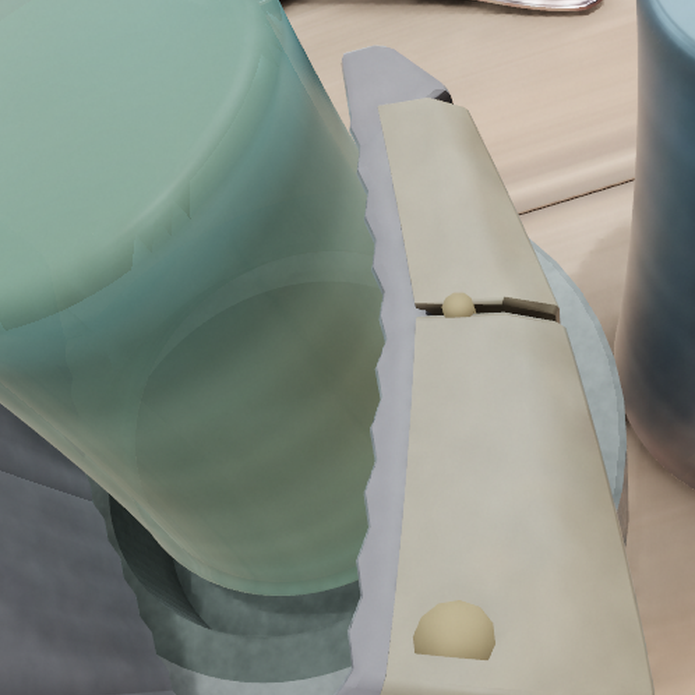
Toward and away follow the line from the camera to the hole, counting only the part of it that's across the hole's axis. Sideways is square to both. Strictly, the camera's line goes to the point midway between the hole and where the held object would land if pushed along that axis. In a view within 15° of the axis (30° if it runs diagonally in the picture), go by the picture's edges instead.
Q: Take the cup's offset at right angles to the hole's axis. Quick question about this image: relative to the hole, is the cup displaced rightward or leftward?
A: It's displaced rightward.
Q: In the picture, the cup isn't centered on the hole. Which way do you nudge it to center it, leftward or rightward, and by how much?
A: Leftward, 6.4 mm
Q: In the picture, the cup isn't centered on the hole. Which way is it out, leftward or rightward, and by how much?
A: Rightward, 6.4 mm
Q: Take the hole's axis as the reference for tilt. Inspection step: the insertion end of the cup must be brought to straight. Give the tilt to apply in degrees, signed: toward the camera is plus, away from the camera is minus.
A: 4.6°
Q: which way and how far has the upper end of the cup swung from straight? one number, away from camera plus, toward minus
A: -4.6°
